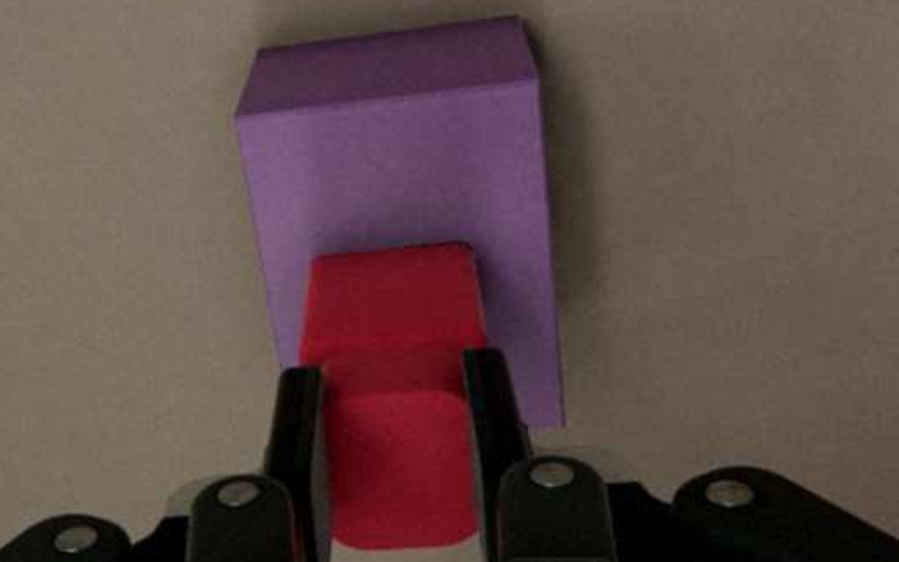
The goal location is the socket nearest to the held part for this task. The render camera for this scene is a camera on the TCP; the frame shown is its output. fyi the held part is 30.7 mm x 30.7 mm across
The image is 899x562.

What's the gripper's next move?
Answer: Tilt the held part's tail end 5 degrees to the far side, pivoting on its leading end. Turn it 2 degrees counterclockwise, as seen from its tail end. Shift the held part 1 mm right and 2 mm to the far side. Then slide it straight in.
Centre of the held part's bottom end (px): [395, 323]
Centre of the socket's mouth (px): [398, 321]
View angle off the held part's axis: 24 degrees
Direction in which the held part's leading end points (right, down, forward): [0.07, -0.35, 0.94]
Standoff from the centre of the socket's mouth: 4 mm
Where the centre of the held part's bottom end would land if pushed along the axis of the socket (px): [395, 314]
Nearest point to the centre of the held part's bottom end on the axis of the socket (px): [398, 331]
